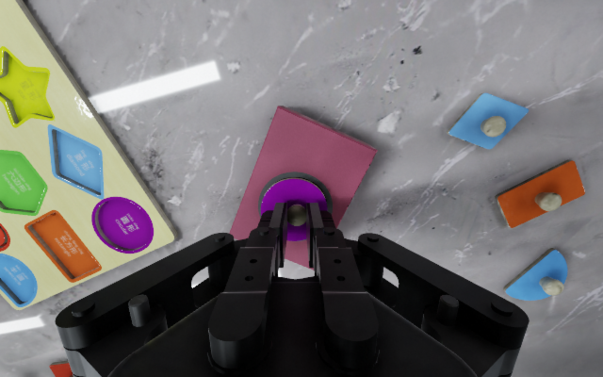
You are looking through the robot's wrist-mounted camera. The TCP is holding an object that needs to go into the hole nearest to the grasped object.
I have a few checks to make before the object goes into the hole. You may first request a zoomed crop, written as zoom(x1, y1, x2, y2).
zoom(230, 160, 350, 280)
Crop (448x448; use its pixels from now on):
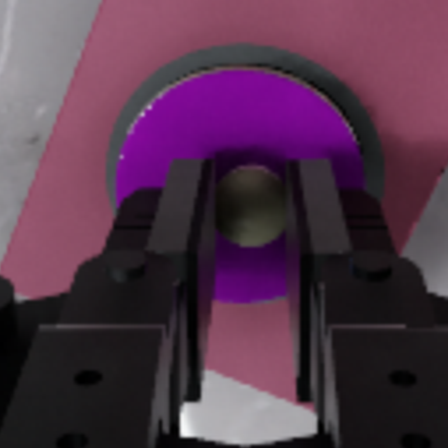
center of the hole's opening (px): (244, 178)
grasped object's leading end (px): (240, 183)
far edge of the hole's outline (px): (223, 285)
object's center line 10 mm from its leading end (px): (239, 205)
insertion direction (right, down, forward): [0.05, -0.30, 0.95]
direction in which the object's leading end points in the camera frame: [-0.01, -0.29, 0.96]
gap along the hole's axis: 5.1 mm
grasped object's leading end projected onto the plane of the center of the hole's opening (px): (242, 172)
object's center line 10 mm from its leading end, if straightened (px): (236, 206)
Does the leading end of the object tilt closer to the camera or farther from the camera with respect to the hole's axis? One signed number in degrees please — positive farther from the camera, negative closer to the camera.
+1
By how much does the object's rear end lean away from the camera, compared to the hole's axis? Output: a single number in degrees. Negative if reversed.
-1
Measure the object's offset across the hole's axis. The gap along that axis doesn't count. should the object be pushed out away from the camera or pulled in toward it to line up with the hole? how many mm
pushed out away from the camera, 1.2 mm
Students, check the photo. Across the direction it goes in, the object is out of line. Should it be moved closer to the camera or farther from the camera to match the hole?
Farther
